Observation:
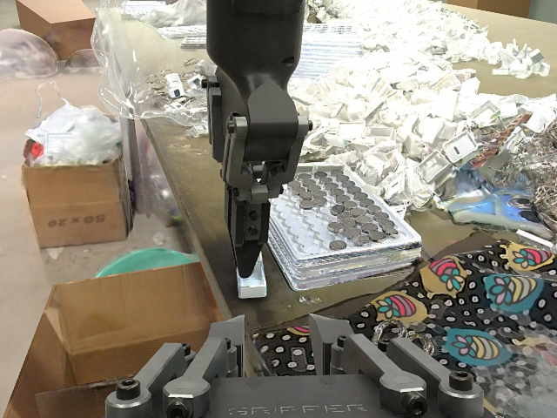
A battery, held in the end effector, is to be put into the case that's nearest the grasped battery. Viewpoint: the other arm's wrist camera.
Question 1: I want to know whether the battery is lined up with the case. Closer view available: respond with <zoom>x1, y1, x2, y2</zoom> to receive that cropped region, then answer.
<zoom>190, 220, 290, 320</zoom>
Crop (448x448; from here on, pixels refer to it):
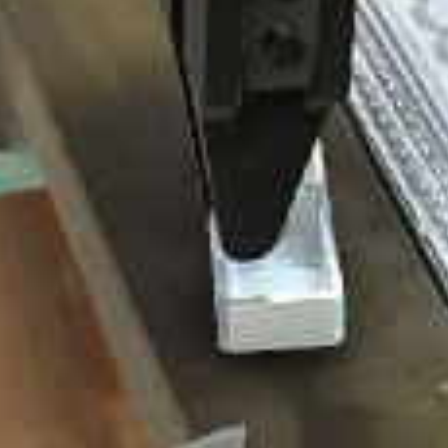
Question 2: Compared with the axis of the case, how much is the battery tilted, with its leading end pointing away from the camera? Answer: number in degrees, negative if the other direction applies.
0
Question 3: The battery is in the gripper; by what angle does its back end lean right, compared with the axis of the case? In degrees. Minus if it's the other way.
3
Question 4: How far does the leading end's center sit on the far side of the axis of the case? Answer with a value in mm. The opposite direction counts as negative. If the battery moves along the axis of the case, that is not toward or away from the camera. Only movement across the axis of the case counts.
-1.0
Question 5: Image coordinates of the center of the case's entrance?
(274, 244)
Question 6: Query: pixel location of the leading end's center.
(248, 233)
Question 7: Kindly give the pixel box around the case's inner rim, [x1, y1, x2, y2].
[217, 193, 335, 298]
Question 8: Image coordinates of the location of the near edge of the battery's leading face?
(248, 257)
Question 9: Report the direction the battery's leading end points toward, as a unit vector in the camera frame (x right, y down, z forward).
[-0.08, 0.88, 0.47]
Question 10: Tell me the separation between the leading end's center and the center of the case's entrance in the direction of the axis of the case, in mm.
2.7 mm
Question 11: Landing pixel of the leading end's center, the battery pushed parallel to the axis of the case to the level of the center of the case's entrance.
(248, 248)
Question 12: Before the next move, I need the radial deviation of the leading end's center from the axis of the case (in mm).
3.9 mm
